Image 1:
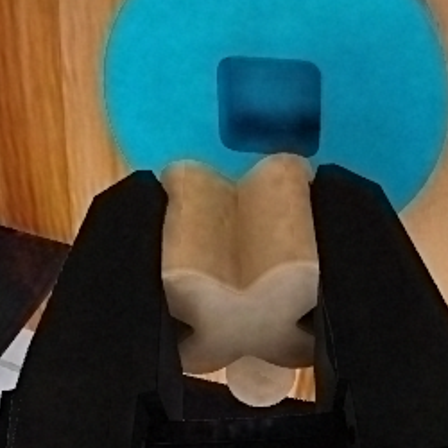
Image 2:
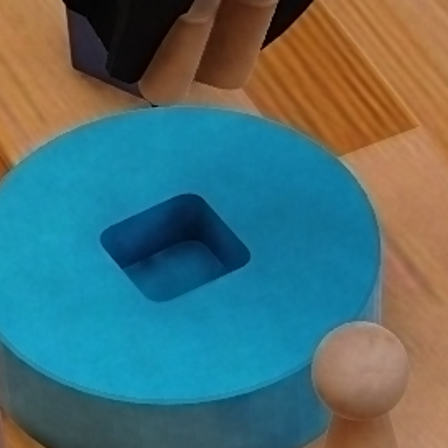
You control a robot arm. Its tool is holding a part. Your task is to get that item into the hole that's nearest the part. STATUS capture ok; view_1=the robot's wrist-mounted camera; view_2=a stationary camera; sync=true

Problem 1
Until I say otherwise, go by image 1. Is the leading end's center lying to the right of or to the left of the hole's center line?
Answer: right

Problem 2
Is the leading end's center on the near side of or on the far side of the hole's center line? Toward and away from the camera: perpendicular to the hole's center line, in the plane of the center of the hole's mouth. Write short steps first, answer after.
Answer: Image 1: leading end at (238, 214), hole at (268, 108)
Image 2: leading end at (172, 55), hole at (174, 247)
Let g be the gap along the axis, d the offset away from image 1's camera, and s the offset to the right in image 1
s ≈ 2.8 mm
In image 1 it looks 19.3 mm out along the axis: 0.44 g + 0.9 d - 0.02 s = 19.3
In image 2 it looks 40.0 mm out along the axis: 0.69 g - 0.71 d + 0.1 s = 40.0
Solving: g = 53.0 mm, d = -4.4 mm
Answer: near side

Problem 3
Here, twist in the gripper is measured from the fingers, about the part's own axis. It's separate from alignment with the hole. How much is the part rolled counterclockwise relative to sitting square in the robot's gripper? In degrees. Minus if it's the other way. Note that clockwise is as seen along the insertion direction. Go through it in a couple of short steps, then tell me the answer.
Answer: Across its leading end, its midline runs from (166, 219) to (311, 208)
Square in the fingers, that would run from (166, 218) to (311, 209)
So it's rolled about 1° counterclockwise
Answer: 1

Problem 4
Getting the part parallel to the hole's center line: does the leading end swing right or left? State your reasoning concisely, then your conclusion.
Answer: Leading end at (238, 214)
20 mm back along its center line: (243, 302)
If it were straight, that would be at (209, 286)
The difference has a component of 37.5 px right
At about 6.56 px/mm, that's 37.5 / 6.56 = 5.7 mm
Its back end leans asin(5.7 / 20) = 17° that way, so its leading end points left
Answer: right

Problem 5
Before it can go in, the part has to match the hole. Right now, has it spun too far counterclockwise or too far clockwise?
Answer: counterclockwise

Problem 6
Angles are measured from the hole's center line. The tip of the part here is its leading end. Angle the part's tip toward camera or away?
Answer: away

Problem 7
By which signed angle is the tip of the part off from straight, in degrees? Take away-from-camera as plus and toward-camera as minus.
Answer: -3°

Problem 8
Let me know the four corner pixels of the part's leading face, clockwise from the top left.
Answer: (155, 161), (311, 149), (311, 259), (176, 268)

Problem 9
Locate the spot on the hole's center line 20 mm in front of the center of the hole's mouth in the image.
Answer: (252, 144)

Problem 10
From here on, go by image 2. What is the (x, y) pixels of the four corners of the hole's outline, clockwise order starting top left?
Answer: (92, 234), (193, 187), (257, 259), (155, 308)

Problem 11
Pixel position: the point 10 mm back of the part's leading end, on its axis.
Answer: (184, 21)

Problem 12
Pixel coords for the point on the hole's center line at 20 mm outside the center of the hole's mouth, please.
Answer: (170, 183)

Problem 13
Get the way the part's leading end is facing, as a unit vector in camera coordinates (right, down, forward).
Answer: [-0.25, 0.64, 0.73]

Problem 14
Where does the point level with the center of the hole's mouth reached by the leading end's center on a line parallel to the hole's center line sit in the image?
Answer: (183, 230)

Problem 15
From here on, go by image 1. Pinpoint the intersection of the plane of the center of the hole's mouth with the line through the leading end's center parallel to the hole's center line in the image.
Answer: (285, 97)
